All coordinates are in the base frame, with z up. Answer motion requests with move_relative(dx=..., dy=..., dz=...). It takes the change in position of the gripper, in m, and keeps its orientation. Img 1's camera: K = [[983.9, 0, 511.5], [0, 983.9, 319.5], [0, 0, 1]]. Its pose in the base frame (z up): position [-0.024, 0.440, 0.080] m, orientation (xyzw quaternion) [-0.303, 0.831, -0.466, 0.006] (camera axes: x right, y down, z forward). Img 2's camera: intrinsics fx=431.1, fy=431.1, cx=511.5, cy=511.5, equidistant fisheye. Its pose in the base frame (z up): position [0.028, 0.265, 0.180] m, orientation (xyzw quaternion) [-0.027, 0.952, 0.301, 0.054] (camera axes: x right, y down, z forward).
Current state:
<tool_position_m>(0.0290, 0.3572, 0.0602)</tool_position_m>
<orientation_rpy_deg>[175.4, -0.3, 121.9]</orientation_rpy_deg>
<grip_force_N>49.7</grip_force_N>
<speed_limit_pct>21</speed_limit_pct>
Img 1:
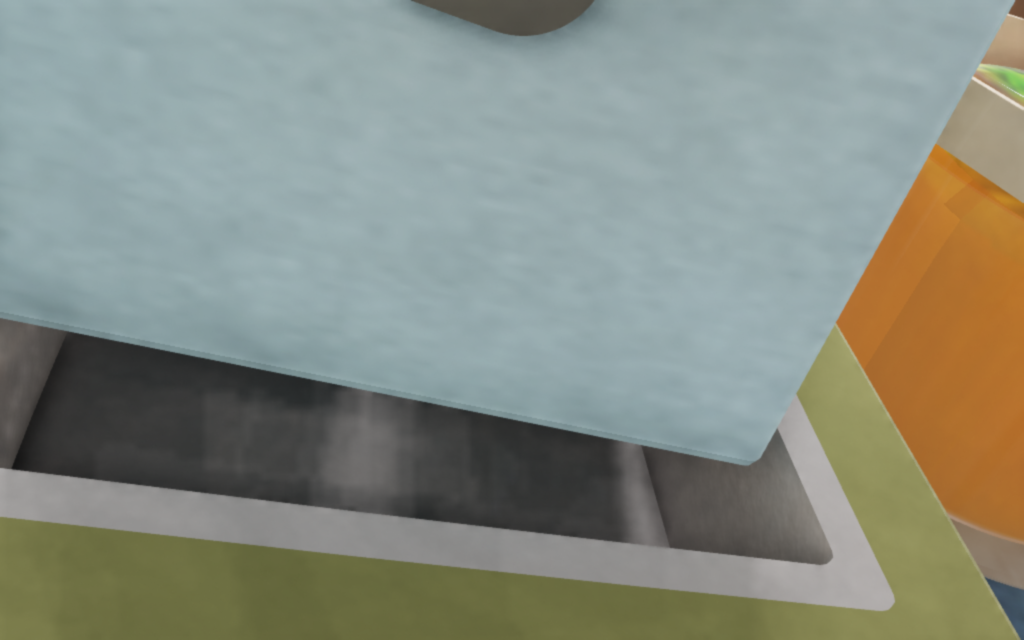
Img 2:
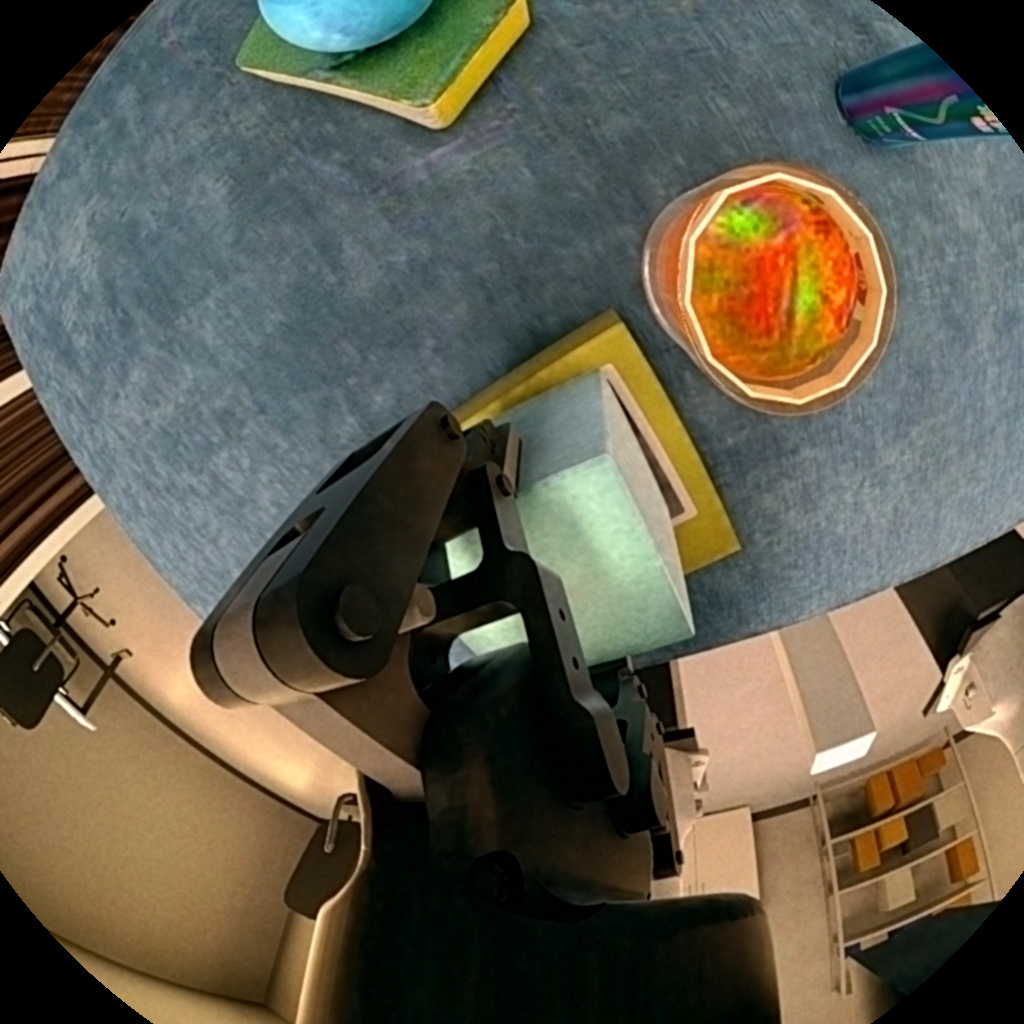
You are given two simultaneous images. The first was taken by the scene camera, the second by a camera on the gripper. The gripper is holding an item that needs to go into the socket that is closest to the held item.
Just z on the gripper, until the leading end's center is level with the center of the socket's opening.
move_relative(dx=0.0000, dy=0.0000, dz=-0.0016)
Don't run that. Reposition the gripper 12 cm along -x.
move_relative(dx=-0.1200, dy=0.0000, dz=0.0000)
